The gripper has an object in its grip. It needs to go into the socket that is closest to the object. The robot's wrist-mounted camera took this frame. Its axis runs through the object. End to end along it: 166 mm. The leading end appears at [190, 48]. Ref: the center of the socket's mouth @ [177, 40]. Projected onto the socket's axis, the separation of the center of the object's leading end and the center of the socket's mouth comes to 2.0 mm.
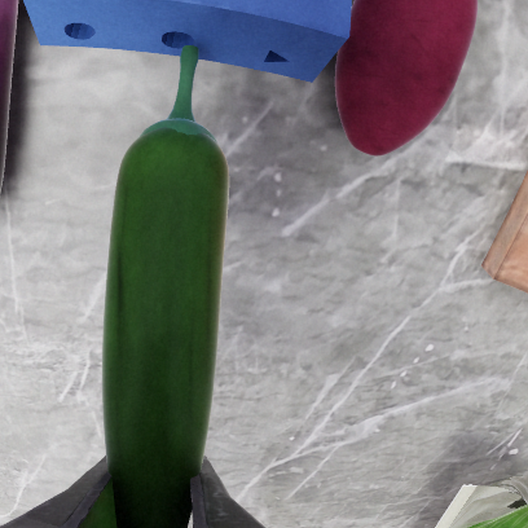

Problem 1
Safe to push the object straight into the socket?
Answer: No. Swing the object's tail end 3° to the left, pivoting on its leading end. Move the object 4 mm to the left. Then slide it straight in.

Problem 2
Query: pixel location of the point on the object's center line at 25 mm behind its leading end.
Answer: [181, 130]

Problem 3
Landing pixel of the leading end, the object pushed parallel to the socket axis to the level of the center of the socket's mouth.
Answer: [191, 42]

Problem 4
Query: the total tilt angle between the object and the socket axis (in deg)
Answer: 3°
